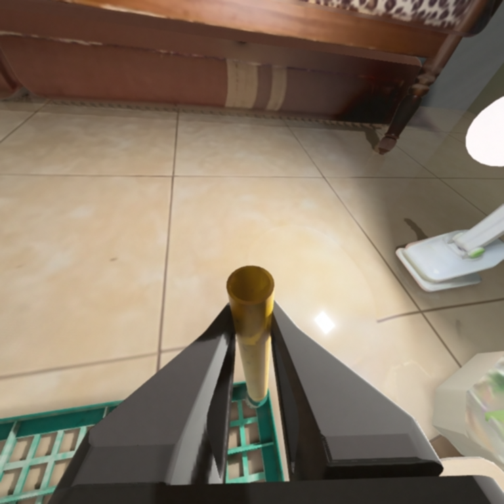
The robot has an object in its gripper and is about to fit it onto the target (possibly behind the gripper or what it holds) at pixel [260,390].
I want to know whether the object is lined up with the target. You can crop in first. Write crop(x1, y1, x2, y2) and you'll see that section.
crop(220, 330, 320, 430)
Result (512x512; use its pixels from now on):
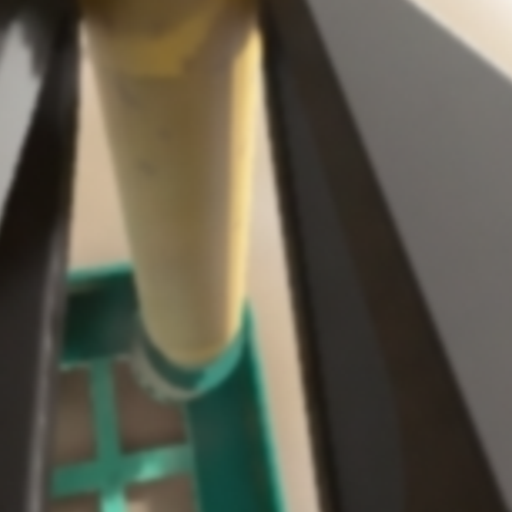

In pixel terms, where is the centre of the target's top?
(207, 311)

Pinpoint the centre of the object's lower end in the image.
(191, 304)

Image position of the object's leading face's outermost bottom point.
(192, 364)

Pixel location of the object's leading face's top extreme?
(191, 247)

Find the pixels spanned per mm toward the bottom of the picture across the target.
5.9

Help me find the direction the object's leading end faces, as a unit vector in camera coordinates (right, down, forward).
[0.03, 0.70, 0.71]

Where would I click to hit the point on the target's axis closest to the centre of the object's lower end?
(214, 304)

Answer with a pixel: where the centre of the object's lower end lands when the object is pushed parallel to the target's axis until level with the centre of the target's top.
(185, 311)

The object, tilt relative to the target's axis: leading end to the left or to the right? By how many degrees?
9 degrees right

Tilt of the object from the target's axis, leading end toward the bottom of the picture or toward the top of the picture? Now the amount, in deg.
4 degrees down

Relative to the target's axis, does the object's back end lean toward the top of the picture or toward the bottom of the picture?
Up
